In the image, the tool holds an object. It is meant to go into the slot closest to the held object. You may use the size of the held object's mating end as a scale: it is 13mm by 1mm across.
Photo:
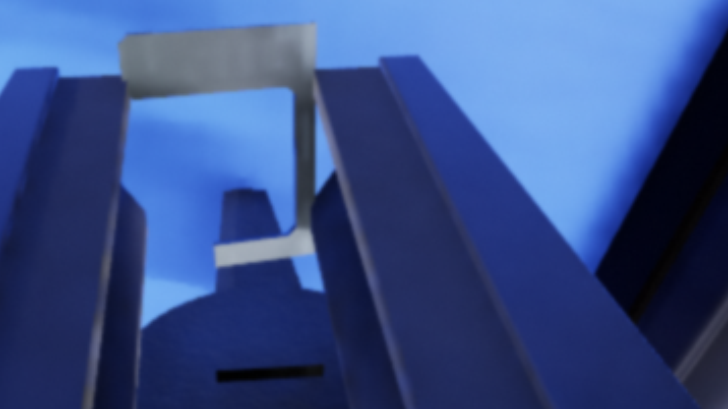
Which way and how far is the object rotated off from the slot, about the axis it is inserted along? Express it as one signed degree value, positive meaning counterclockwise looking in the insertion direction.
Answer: +10°
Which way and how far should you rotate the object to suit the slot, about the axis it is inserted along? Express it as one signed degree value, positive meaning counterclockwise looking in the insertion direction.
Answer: -10°
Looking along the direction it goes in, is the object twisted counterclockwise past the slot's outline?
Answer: Yes.
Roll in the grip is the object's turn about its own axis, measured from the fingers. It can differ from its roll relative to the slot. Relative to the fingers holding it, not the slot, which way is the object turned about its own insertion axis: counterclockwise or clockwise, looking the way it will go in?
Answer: Counterclockwise
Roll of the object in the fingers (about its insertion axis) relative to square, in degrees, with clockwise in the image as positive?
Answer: -10°
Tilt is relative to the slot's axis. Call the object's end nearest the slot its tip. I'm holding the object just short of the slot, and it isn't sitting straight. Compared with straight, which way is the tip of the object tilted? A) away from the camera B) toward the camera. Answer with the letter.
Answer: B
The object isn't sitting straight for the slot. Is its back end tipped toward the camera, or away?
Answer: Away
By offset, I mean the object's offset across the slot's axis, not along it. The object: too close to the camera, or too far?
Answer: Too far
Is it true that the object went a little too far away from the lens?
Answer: Yes
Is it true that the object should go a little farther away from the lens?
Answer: No
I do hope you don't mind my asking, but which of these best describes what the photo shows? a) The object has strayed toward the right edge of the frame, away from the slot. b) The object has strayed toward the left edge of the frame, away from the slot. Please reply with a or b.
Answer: b
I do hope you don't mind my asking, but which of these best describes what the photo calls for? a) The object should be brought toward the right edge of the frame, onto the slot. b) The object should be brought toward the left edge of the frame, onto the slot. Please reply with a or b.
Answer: a
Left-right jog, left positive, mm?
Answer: -1 mm
